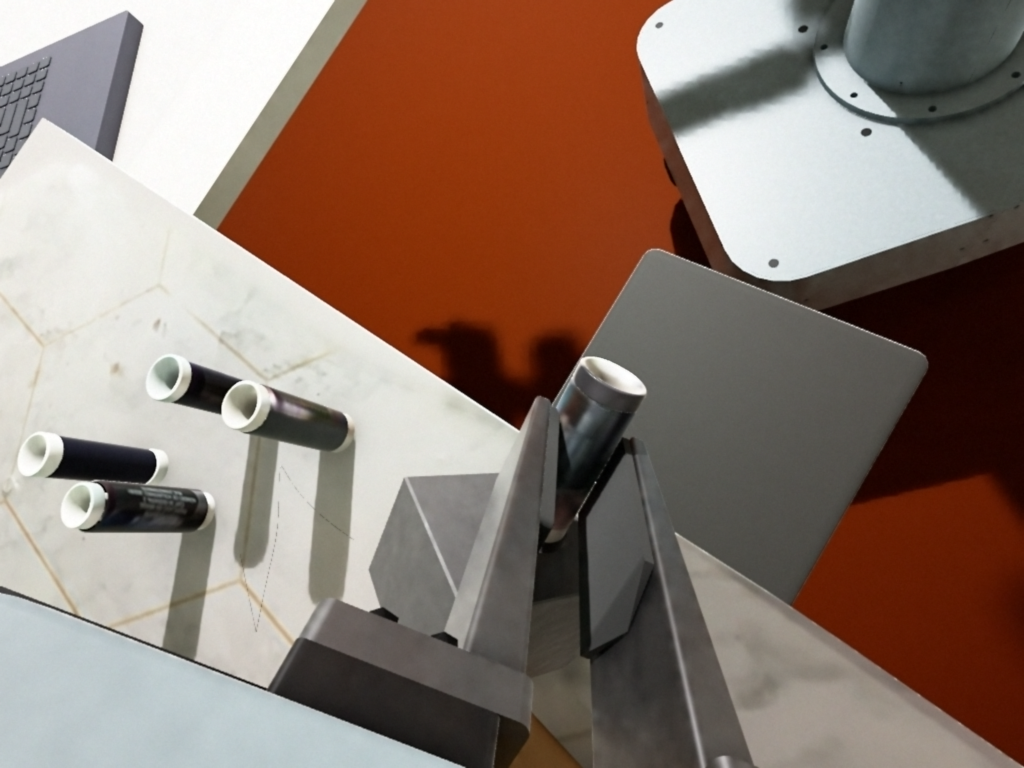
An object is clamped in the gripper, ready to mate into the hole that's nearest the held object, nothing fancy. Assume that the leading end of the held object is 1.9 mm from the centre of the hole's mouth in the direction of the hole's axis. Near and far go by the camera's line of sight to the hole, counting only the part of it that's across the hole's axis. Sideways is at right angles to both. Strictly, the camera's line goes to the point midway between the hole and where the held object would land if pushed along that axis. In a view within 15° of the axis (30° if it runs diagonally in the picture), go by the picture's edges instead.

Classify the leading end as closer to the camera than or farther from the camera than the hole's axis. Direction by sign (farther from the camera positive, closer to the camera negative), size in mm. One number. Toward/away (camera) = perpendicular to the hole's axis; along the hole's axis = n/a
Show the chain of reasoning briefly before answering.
Leading end at (535, 519), hole at (532, 522)
Gap along the axis ≈ 1.9 mm
Pushed straight in, it lands at (532, 523)
Its miss has a component of 0.7 px closer to the camera
Scale that way ≈ 2.11 px/mm
Offset = 0.7 / 2.11 = 0.3 mm
So: -0.3

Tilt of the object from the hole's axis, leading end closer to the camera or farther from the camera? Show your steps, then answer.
If it were straight, the object would be seen about 52° from end-on
It's seen about 55° from end-on
Its rear end leans 55 - 52 = 3° farther from the camera, so its leading end points closer to the camera
So: Closer
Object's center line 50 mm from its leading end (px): (611, 380)
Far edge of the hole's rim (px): (543, 502)
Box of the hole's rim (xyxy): [496, 494, 566, 553]
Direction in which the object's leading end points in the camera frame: [-0.39, 0.83, 0.40]
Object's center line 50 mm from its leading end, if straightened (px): (611, 384)
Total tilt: 3 deg
